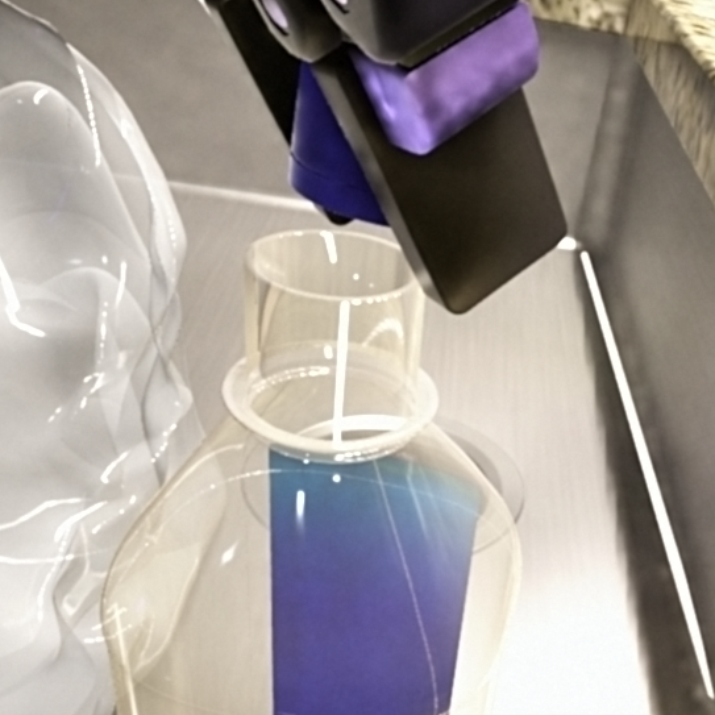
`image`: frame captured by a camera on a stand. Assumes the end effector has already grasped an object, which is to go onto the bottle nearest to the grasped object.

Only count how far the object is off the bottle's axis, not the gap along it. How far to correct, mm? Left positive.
7.8 mm
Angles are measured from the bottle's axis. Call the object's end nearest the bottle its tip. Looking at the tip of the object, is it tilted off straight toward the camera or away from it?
Toward
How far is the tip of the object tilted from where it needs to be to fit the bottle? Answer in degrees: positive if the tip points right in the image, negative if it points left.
-3.9°
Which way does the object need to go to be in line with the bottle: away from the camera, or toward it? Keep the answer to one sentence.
It needs to go toward the camera.
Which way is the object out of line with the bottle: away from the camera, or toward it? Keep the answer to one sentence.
It is out of line away from the camera.
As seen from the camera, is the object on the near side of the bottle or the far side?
far
